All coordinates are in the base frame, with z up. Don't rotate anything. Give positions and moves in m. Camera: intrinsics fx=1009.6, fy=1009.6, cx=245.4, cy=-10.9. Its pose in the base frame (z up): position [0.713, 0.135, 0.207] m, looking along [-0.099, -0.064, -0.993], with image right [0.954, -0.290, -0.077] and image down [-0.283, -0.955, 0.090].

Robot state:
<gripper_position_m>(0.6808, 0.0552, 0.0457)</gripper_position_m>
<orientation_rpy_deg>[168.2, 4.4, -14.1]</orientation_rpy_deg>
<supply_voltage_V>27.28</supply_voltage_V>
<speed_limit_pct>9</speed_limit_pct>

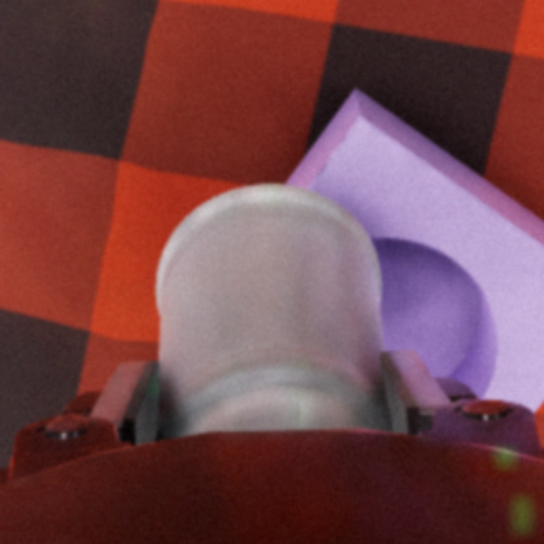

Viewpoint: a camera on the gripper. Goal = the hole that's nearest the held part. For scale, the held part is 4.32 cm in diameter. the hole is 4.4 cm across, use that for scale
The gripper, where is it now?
(0.6808, 0.0552, 0.0457)
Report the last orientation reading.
[168.2, 4.4, -14.1]
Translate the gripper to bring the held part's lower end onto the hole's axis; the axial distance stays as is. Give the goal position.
(0.6985, 0.0343, 0.0457)
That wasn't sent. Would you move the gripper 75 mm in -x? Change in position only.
(-0.0750, 0.0000, 0.0000)
